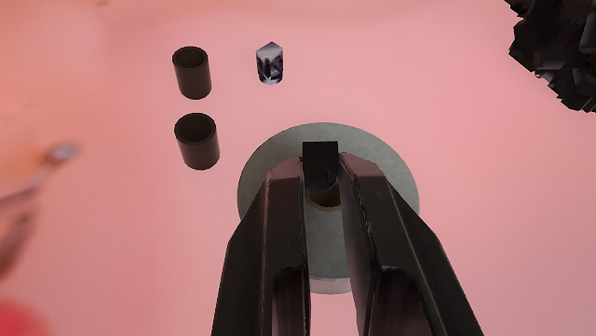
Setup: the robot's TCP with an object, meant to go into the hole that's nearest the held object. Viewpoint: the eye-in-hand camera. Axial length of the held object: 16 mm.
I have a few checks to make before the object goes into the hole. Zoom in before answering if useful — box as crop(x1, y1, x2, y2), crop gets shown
crop(290, 130, 400, 240)
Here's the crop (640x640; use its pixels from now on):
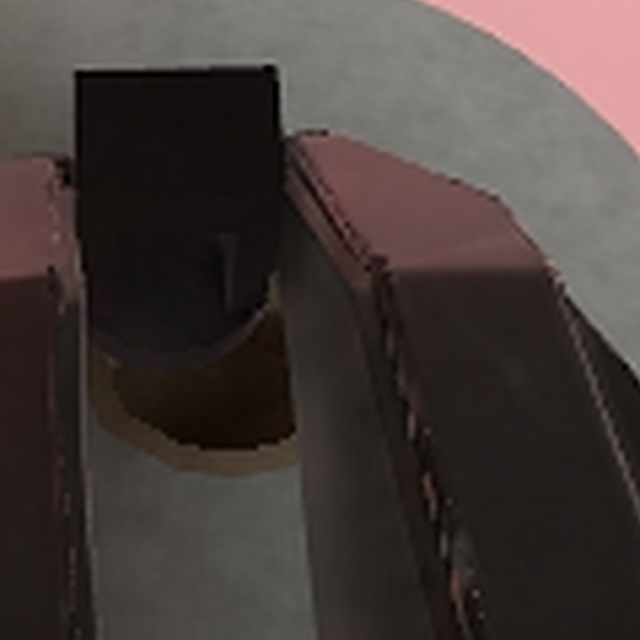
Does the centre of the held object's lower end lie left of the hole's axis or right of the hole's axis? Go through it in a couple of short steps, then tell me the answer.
Bottom at [164, 279], hole at [222, 347]
Gap along the axis ≈ 9.0 mm
Pushed straight in, it lands at [155, 364]
Its miss has a component of 64.5 px left
Scale that way ≈ 17.09 px/mm
Offset = 64.5 / 17.09 = 3.8 mm
Answer: left
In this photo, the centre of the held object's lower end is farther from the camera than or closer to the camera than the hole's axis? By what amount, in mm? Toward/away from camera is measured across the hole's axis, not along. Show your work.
Bottom at [164, 279], hole at [222, 347]
Gap along the axis ≈ 9.0 mm
Pushed straight in, it lands at [155, 364]
Its miss has a component of 25.4 px closer to the camera
Scale that way ≈ 14.71 px/mm
Offset = 25.4 / 14.71 = 1.7 mm
Answer: 1.7 mm closer
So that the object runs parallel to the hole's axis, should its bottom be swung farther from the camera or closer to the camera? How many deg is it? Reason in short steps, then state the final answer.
Bottom at [164, 279]
10 mm back along its center line: [173, 190]
If it were straight, that would be at [176, 171]
The difference has a component of 18.9 px closer to the camera
At about 16.08 px/mm, that's 18.9 / 16.08 = 1.2 mm
Its rear end leans asin(1.2 / 10) = 7° that way, so its bottom points farther from the camera
Answer: 7° closer
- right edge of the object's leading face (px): [269, 293]
